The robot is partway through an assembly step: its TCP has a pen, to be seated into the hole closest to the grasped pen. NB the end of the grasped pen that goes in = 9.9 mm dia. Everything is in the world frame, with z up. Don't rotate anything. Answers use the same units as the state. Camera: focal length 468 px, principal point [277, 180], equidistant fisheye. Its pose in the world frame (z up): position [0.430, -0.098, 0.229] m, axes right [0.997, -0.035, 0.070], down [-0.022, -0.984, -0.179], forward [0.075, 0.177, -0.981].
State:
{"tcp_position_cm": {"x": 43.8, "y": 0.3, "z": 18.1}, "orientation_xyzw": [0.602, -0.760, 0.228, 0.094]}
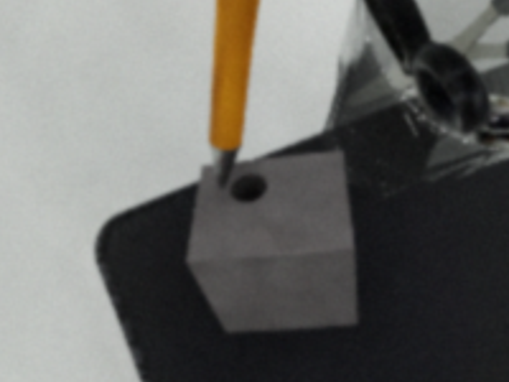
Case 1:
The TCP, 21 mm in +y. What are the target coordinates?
{"x": 43.8, "y": 2.4, "z": 18.1}

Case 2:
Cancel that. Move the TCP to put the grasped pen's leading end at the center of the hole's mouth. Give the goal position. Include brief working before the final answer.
Now at {"x": 43.8, "y": 0.3, "z": 18.1}
Move by {"x": 0.8, "y": -0.1, "z": 0.2}
x: 43.8 + 0.8 = 44.6
y: 0.3 - 0.1 = 0.2
z: 18.1 + 0.2 = 18.3
So: {"x": 44.6, "y": 0.2, "z": 18.3}
